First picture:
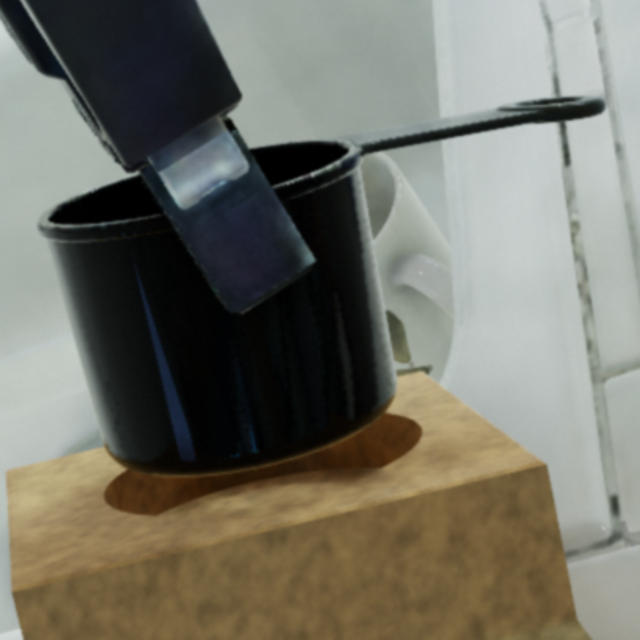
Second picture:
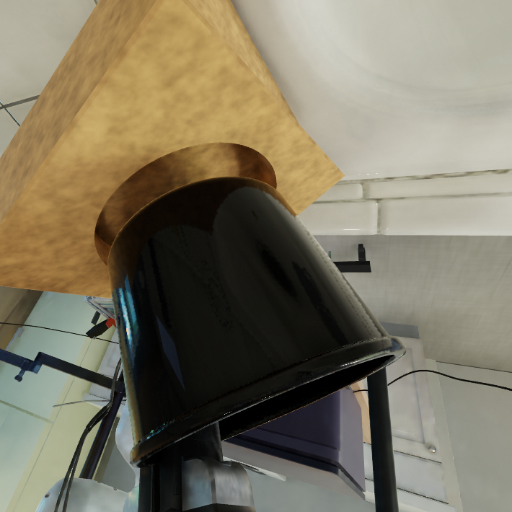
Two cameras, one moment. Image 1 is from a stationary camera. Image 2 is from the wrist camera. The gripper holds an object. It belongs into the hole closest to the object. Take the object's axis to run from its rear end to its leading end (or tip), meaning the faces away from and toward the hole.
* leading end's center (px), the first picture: (253, 429)
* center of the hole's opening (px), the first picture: (261, 460)
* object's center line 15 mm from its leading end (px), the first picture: (239, 369)
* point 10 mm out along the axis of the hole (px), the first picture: (252, 420)
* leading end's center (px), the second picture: (197, 238)
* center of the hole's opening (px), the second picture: (191, 223)
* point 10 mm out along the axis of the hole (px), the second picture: (201, 241)
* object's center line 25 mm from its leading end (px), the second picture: (222, 295)
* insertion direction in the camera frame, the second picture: [-0.35, -0.70, 0.63]
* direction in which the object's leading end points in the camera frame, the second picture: [-0.31, -0.72, 0.62]
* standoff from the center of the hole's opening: 8.0 mm
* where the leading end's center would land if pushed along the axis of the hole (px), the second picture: (190, 223)
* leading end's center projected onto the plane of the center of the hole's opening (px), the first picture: (260, 461)
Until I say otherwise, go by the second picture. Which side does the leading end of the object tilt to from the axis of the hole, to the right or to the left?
right
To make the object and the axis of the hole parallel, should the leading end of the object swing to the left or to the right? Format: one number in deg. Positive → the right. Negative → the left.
-2.8
